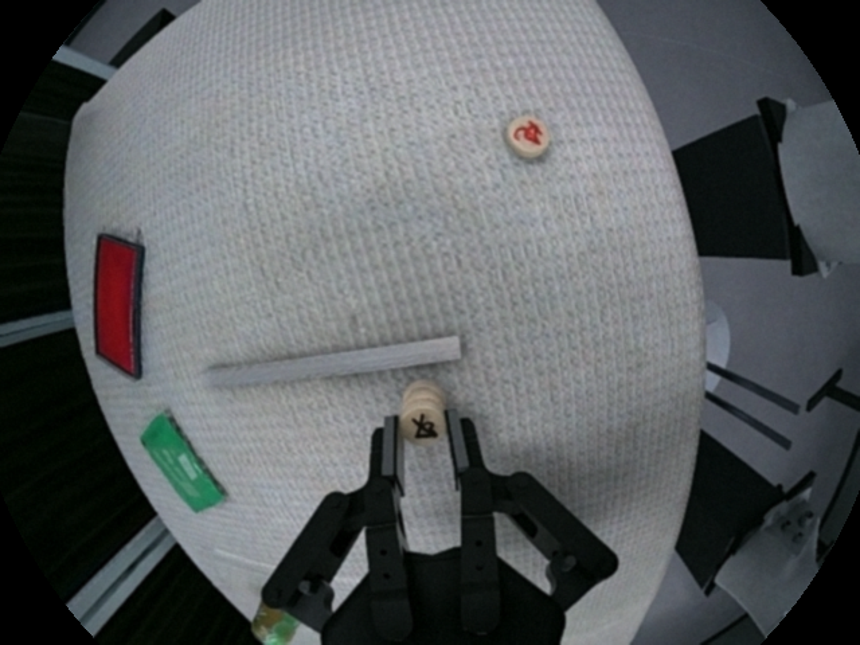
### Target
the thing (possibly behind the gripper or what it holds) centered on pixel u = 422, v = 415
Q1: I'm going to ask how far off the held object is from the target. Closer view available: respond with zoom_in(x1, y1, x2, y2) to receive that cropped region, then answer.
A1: zoom_in(360, 360, 500, 500)
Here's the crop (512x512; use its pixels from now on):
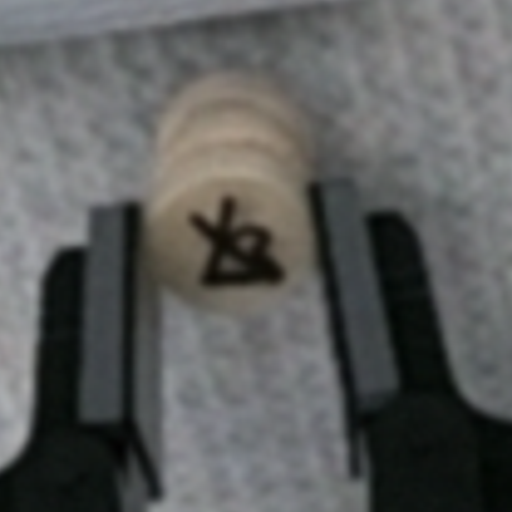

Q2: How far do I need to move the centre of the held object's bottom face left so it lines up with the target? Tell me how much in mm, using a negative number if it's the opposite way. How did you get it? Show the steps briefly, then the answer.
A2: Leading end at [229, 212], target at [230, 203]
Gap along the axis ≈ 2.3 mm
Pushed straight on, it lands at [230, 205]
Its miss has a component of 0.4 px right
Scale that way ≈ 6.74 px/mm
Offset = 0.4 / 6.74 = 0.1 mm
=> 0.1

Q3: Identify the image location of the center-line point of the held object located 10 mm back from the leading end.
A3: [229, 244]

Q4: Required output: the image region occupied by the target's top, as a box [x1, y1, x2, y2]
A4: [152, 132, 309, 270]

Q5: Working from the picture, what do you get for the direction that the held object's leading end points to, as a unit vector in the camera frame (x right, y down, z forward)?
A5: [-0.03, -0.17, 0.98]

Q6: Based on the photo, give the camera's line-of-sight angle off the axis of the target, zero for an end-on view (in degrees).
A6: 27°
